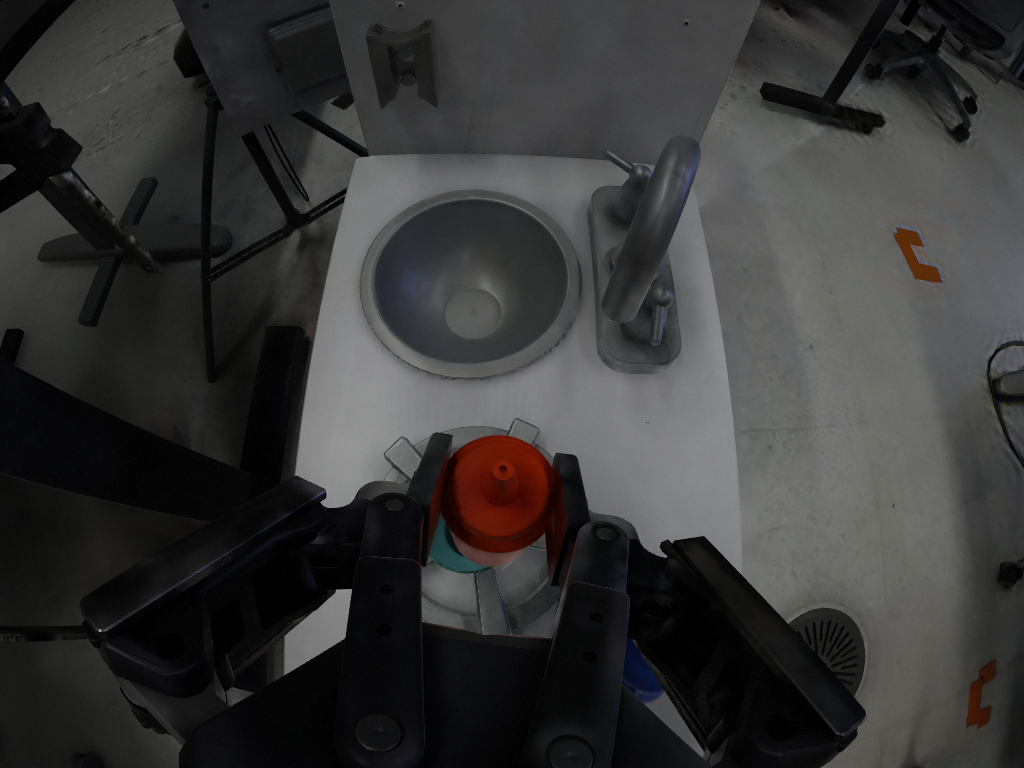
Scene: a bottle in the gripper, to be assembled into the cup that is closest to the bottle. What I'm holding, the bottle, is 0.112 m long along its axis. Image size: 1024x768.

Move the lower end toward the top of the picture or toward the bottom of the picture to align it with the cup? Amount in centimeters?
Up, 0.32 cm

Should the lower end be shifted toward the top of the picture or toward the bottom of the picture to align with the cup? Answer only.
Up

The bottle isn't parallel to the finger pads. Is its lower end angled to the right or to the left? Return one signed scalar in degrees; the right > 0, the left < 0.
1

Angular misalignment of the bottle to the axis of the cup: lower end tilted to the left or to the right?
Left

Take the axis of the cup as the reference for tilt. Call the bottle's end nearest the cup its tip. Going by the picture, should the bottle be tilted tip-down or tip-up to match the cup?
tip-up

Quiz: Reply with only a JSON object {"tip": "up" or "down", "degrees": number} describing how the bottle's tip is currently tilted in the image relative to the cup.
{"tip": "down", "degrees": 4}

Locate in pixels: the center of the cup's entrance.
(467, 522)

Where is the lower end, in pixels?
(490, 528)

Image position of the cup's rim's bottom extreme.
(466, 571)

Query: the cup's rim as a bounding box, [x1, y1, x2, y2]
[418, 474, 517, 571]

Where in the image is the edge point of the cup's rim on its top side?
(468, 473)

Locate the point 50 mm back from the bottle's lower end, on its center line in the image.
(494, 511)

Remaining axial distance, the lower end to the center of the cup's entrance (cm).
Unclear from nearly end-on: probably 0.40 to 2.90 cm. A look from the side would settle it.

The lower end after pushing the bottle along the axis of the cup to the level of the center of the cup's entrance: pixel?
(490, 529)
